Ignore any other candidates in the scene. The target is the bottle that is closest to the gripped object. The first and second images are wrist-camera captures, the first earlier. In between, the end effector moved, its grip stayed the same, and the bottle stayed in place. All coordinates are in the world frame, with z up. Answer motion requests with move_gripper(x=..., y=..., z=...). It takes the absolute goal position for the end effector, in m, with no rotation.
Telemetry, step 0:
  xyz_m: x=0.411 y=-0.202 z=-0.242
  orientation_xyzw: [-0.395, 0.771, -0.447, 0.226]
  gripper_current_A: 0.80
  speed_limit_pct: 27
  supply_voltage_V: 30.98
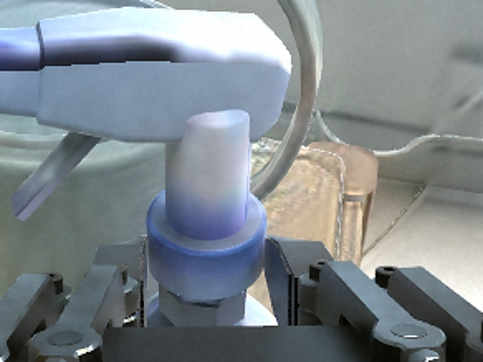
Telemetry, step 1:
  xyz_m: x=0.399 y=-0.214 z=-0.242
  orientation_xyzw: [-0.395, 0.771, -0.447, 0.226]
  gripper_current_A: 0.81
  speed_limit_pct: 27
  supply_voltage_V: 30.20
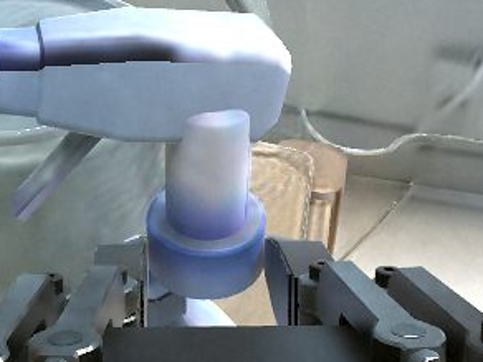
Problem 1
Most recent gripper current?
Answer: 0.81 A
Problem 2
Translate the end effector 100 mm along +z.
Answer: move_gripper(x=0.399, y=-0.214, z=-0.142)
